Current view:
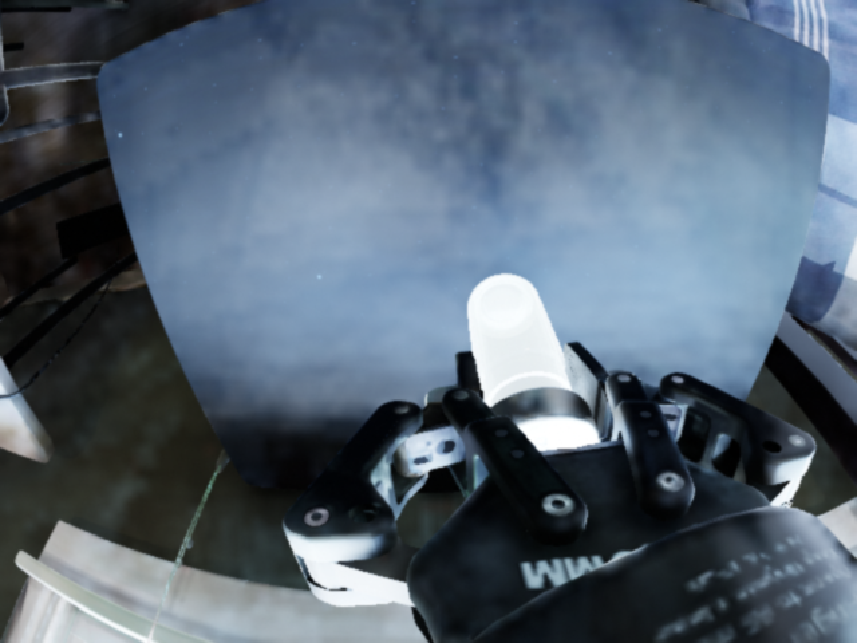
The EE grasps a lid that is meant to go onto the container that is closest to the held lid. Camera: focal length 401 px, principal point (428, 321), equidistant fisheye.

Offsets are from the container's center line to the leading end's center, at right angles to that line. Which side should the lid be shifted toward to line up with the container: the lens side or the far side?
the far side

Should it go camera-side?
No.

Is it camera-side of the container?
Yes.

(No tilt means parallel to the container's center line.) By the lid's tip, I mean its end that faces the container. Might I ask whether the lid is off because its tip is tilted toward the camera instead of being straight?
Yes

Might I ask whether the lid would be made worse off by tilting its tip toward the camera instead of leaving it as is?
Yes

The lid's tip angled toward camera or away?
toward
